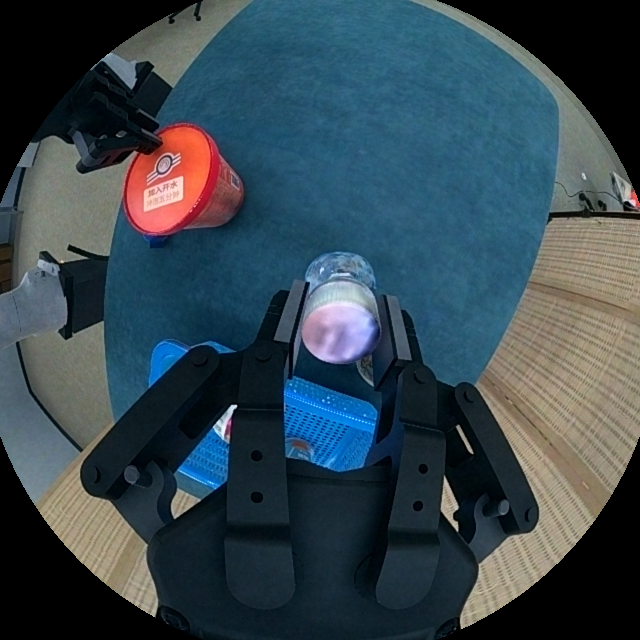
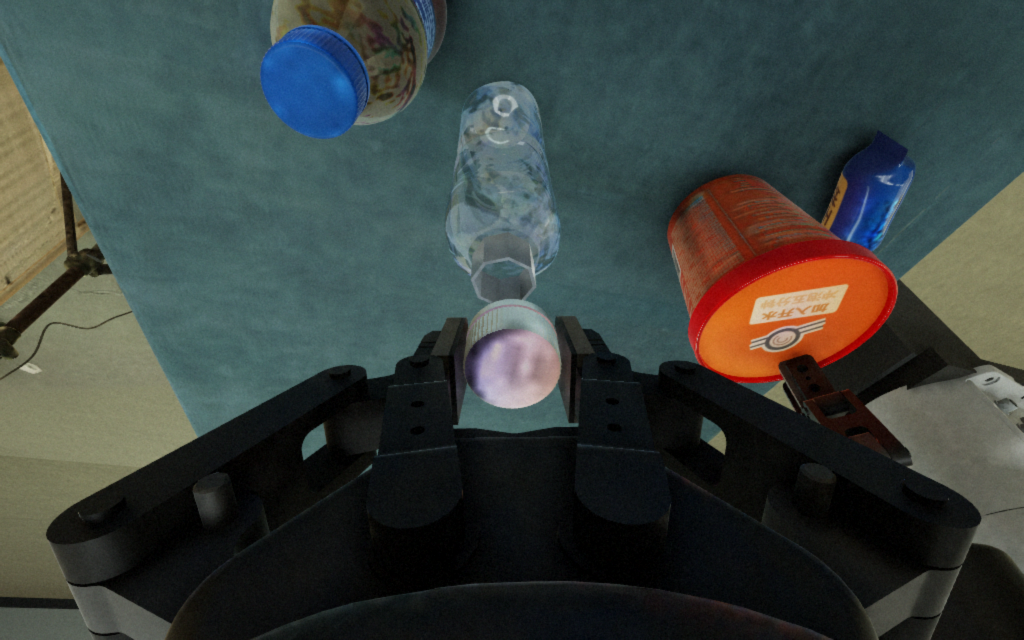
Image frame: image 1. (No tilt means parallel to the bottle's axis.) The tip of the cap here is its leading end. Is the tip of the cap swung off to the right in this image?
Yes.
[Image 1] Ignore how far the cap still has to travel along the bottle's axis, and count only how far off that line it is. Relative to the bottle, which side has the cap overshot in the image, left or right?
Left
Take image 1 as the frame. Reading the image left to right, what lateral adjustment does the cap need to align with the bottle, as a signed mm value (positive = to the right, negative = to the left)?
+2.5 mm
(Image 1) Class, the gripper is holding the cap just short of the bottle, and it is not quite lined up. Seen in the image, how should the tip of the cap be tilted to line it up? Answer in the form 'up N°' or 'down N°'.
down 18°
